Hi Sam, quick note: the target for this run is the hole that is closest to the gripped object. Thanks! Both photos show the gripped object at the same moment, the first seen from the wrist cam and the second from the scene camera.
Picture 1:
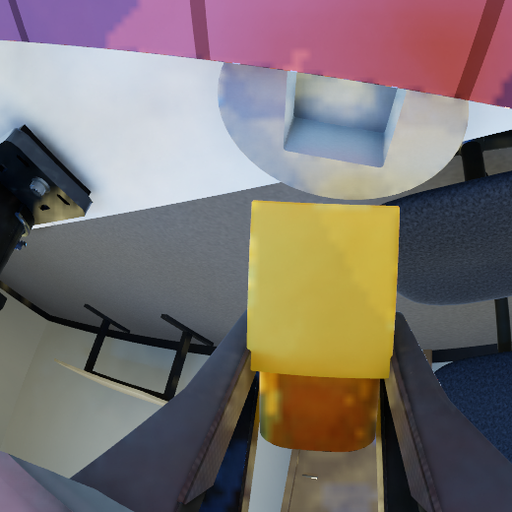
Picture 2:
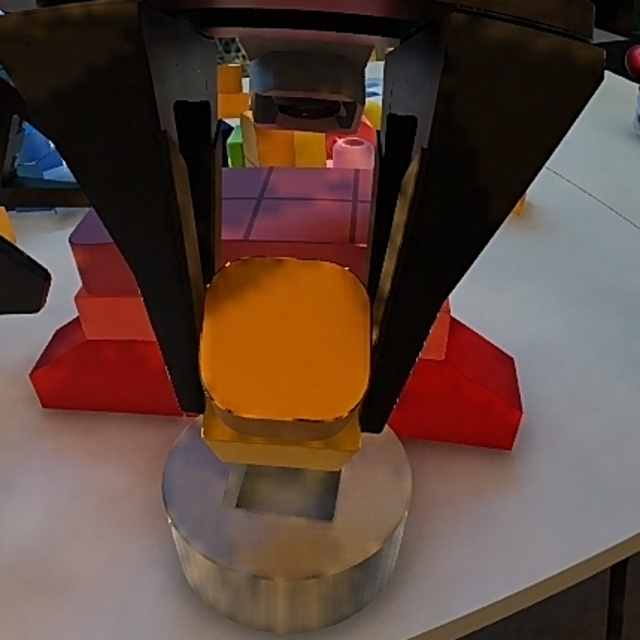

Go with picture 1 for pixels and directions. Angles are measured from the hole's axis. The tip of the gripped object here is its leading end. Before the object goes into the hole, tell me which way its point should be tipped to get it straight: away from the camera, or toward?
Away

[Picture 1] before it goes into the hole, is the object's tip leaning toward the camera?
yes

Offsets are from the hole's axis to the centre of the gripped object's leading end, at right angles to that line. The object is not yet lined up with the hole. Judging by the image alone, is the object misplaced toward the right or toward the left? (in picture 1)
Toward the right

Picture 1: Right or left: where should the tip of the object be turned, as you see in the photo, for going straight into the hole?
right

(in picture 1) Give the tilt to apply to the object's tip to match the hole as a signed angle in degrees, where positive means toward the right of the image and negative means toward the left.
+8°

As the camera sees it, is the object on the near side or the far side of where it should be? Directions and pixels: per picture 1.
the far side
